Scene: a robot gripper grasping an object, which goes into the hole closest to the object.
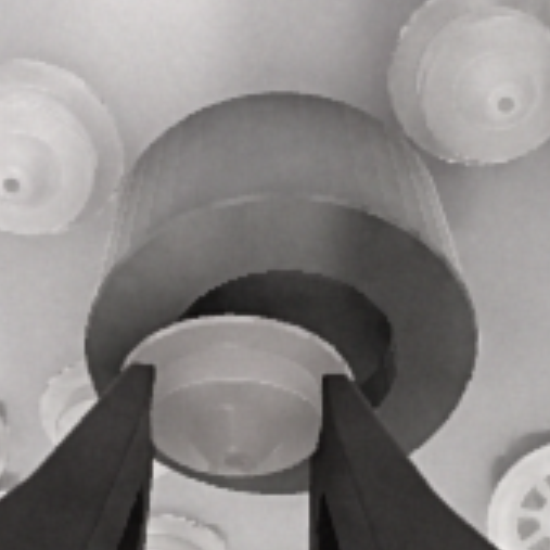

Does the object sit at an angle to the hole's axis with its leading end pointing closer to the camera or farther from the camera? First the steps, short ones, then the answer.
Leading end at [237, 383]
10 mm back along its center line: [234, 451]
If it were straight, that would be at [235, 440]
The difference has a component of 12.7 px farther from the camera
At about 6.0 px/mm, that's 12.7 / 6.0 = 2.1 mm
Its rear end leans asin(2.1 / 10) = 12° that way, so its leading end points closer to the camera
Final answer: closer

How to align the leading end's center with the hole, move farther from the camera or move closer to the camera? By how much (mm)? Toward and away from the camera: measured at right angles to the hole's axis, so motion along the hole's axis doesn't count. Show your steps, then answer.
Leading end at [237, 383], hole at [282, 365]
Gap along the axis ≈ 3.8 mm
Pushed straight in, it lands at [237, 363]
Its miss has a component of 2.7 px closer to the camera
Scale that way ≈ 5.98 px/mm
Offset = 2.7 / 5.98 = 0.5 mm
Final answer: 0.5 mm farther

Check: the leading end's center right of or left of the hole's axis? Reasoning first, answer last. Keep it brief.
Leading end at [237, 383], hole at [282, 365]
Gap along the axis ≈ 3.8 mm
Pushed straight in, it lands at [237, 363]
Its miss has a component of 44.4 px left
Scale that way ≈ 7.95 px/mm
Offset = 44.4 / 7.95 = 5.6 mm
Final answer: left

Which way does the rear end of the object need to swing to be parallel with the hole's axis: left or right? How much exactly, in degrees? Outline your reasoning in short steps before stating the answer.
Leading end at [237, 383]
10 mm back along its center line: [234, 451]
If it were straight, that would be at [235, 440]
The difference has a component of 1.5 px left
At about 8.7 px/mm, that's 1.5 / 8.7 = 0.2 mm
Its rear end leans asin(0.2 / 10) = 1° that way, so its leading end points right
Final answer: 1° right
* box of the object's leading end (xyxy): [121, 309, 353, 444]
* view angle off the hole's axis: 40°
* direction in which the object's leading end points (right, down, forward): [0.04, -0.60, 0.80]
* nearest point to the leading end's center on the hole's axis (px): [282, 385]
